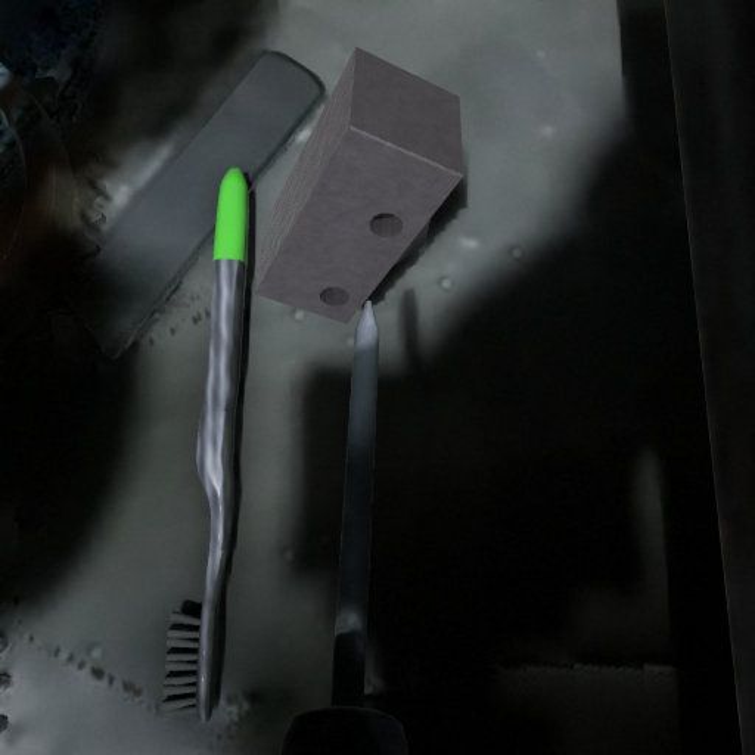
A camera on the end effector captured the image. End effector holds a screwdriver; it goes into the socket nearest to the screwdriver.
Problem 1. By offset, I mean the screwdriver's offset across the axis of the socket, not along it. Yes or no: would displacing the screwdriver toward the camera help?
No
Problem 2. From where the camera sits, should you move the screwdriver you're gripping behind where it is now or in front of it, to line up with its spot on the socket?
Behind
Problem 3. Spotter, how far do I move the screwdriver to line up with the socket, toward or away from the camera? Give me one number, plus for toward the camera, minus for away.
-4.4 mm
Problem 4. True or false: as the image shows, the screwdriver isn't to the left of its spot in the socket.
False
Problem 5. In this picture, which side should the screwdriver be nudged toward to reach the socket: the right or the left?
It should be nudged toward the right.
